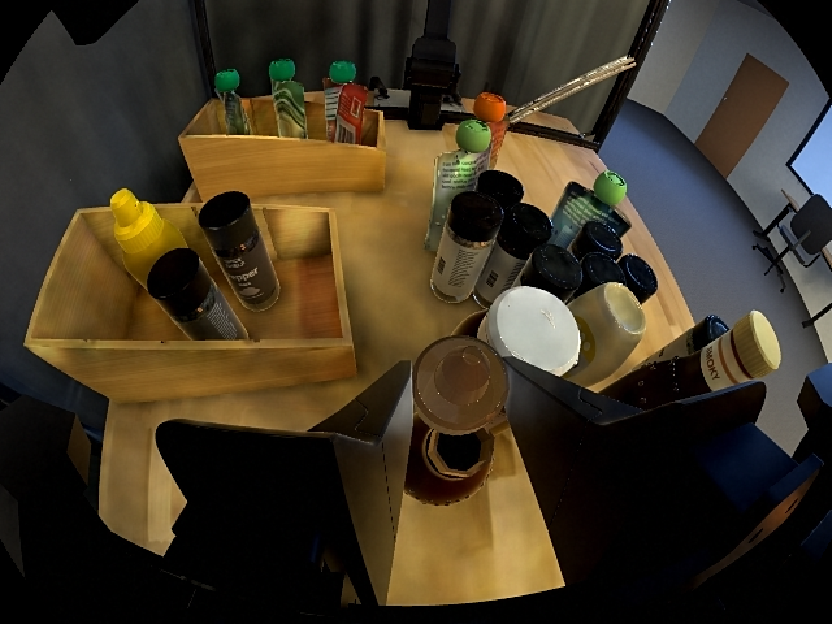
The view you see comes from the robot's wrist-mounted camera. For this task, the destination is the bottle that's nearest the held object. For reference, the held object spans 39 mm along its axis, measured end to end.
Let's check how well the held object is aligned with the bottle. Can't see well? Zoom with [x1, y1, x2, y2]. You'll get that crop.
[320, 290, 580, 550]
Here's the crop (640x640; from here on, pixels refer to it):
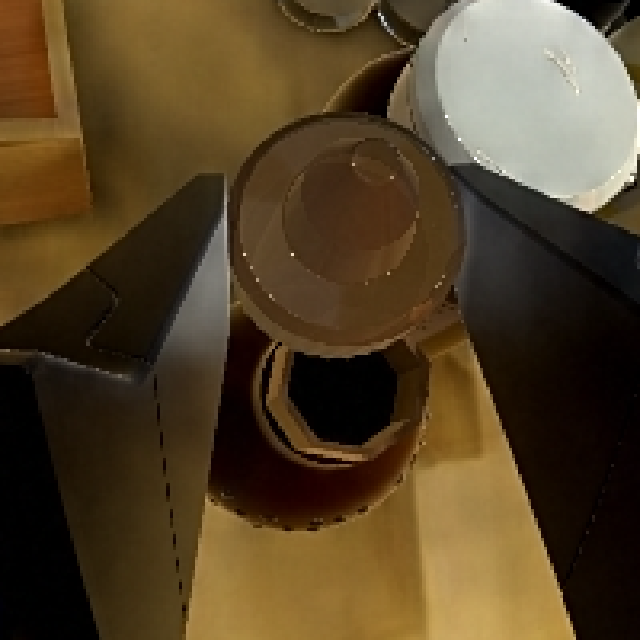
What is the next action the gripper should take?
Swing the held object's back end 8° right and 4° up in the image, pivoting on its leading end. Move the held object 7 mm right and 16 mm down in the image. Then guide it straight on.
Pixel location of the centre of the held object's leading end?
[335, 251]
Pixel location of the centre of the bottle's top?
[356, 380]
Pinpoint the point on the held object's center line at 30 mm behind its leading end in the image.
[363, 188]
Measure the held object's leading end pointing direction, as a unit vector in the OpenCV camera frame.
[0.02, 0.45, 0.89]
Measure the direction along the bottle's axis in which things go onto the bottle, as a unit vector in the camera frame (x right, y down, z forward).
[-0.12, 0.50, 0.86]
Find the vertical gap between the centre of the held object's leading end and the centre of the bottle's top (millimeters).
17 mm
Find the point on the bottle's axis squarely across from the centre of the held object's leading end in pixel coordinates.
[388, 364]
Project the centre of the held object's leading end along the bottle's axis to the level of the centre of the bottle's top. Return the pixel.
[311, 281]
